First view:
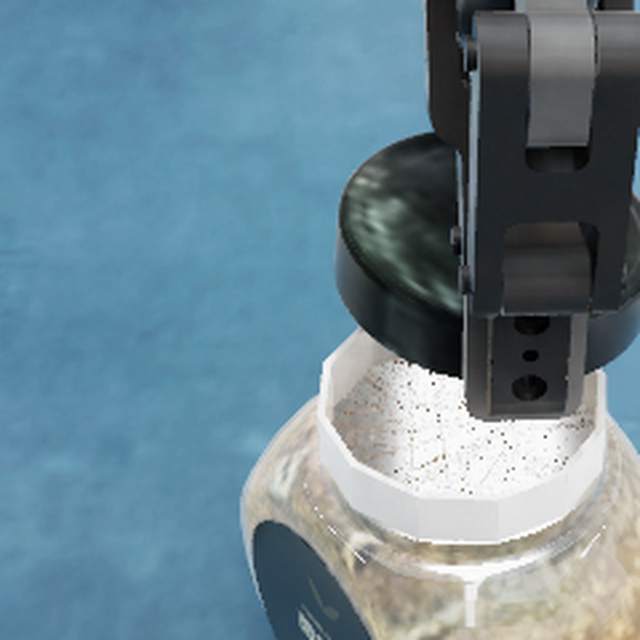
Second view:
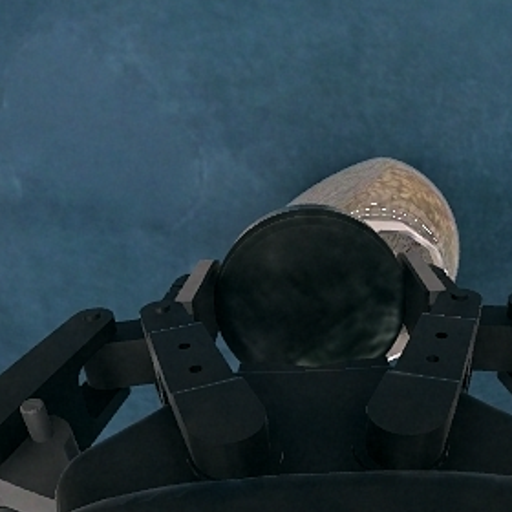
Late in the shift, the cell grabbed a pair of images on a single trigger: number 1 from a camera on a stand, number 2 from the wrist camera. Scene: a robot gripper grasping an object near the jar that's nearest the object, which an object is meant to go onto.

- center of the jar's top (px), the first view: (463, 394)
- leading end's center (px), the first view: (493, 280)
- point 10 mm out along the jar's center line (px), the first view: (463, 357)
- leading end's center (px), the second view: (310, 292)
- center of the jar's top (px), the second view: (379, 300)
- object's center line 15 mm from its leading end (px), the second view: (310, 307)
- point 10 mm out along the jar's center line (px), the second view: (385, 312)
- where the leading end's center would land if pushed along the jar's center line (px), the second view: (309, 286)
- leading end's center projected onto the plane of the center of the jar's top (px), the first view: (492, 301)

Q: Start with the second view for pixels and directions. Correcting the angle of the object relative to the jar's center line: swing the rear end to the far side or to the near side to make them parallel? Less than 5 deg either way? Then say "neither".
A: far side

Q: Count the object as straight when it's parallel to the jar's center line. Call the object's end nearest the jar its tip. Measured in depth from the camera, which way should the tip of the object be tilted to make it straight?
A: Toward the camera

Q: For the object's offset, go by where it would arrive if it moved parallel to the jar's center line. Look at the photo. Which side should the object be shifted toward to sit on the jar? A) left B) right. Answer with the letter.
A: B

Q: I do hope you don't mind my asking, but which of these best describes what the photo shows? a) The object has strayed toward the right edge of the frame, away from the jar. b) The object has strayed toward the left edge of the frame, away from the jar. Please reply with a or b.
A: b

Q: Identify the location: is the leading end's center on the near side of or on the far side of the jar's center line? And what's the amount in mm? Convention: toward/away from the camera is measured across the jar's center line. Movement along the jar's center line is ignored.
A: near side, 14.2 mm

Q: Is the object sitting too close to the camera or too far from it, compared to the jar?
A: Too close

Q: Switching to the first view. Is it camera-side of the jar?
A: No.

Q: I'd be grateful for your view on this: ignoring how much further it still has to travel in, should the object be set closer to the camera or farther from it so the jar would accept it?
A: closer
